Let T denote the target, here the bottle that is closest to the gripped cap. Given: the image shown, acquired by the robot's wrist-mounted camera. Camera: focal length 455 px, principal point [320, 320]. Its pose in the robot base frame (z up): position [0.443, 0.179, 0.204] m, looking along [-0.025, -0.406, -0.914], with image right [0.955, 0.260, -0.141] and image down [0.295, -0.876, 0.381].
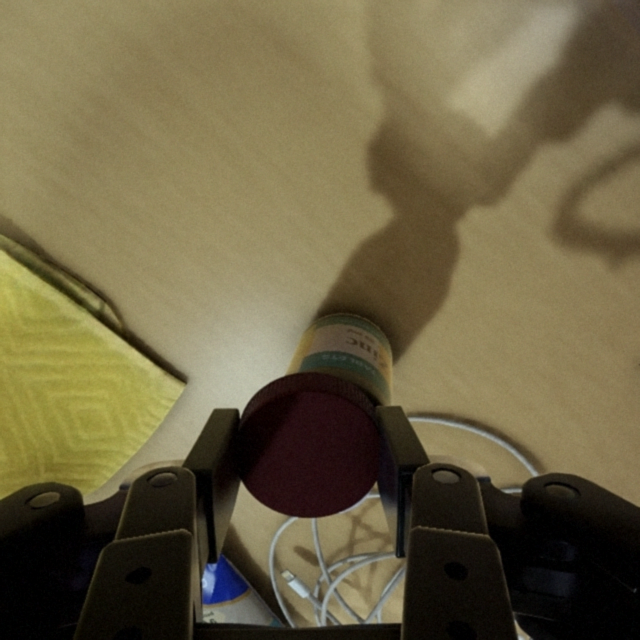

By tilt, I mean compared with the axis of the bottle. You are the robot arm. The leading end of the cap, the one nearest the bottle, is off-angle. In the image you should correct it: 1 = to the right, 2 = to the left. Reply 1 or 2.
1
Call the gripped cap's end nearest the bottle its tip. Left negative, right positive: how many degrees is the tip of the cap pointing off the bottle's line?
-8°
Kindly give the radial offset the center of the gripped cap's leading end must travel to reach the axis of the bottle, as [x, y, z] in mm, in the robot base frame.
[7.5, -20.6, 0.0]
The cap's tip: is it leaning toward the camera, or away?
away
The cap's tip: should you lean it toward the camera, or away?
toward
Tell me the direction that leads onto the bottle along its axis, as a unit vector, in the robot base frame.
[0.00, 0.00, -1.00]
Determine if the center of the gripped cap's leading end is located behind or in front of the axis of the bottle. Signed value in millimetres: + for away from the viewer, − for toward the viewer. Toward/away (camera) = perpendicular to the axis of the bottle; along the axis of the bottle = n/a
-21
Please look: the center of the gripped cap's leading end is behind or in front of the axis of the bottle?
in front
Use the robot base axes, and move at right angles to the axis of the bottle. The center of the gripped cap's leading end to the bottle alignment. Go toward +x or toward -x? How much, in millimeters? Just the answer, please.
+x, 7 mm
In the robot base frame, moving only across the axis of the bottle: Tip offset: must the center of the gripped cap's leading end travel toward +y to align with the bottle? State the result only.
no
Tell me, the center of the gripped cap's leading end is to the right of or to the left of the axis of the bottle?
left
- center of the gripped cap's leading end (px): [309, 436]
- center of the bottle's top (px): [320, 473]
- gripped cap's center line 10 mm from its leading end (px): [309, 457]
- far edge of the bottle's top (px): [310, 513]
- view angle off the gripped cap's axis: 33°
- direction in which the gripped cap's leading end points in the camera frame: [-0.01, -0.32, 0.95]
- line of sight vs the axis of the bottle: 42°
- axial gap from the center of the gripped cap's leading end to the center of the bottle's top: 10 mm
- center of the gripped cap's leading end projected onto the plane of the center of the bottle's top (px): [314, 417]
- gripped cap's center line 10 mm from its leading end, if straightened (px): [303, 459]
